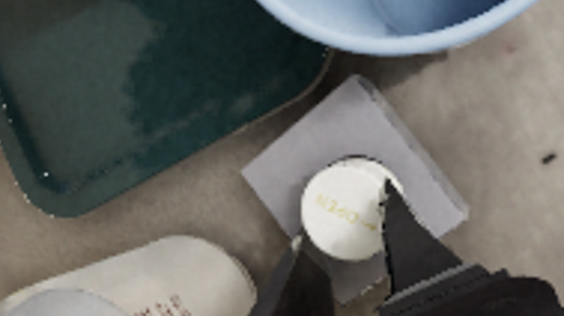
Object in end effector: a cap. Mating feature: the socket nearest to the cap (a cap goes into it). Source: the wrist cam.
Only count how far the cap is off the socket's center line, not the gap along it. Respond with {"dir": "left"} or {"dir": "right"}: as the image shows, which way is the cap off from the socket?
{"dir": "right"}
